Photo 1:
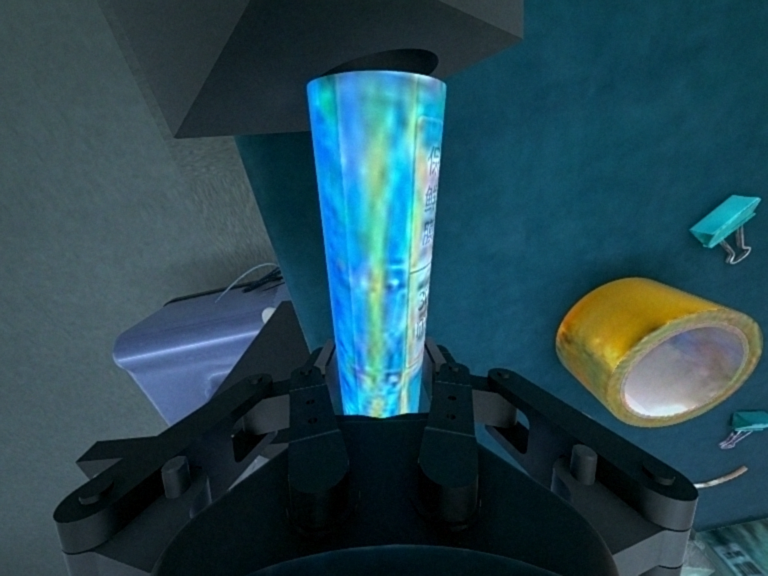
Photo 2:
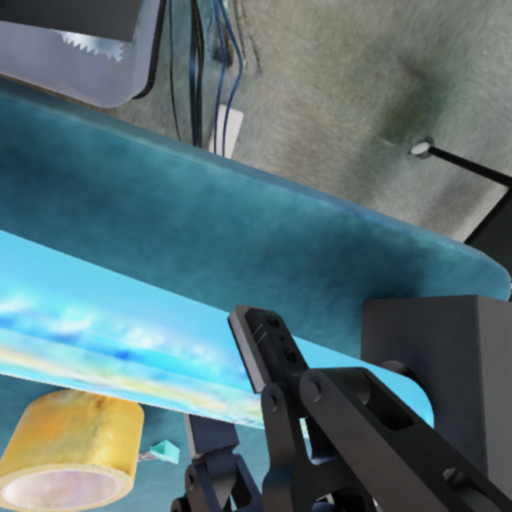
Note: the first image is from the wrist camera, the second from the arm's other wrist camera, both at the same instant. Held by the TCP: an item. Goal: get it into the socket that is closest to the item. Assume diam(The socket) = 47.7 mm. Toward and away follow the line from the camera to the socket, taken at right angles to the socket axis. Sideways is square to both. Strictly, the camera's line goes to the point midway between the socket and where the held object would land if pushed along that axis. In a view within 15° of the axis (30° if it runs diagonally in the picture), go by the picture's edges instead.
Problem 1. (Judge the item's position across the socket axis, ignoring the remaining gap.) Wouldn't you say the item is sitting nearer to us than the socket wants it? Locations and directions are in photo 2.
Yes
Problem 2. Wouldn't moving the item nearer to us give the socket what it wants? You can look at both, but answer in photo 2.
No
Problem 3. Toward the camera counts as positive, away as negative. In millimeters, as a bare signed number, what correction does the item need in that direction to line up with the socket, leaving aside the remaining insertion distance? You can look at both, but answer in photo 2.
-4
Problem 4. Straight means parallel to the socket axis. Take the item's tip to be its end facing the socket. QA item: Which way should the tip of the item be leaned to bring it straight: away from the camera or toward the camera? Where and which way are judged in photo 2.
The tip should be leaned 8° toward the camera.
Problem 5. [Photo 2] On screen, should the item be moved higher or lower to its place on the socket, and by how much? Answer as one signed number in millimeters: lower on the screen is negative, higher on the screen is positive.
+8 mm
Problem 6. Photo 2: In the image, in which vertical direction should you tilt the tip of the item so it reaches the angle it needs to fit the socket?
Up
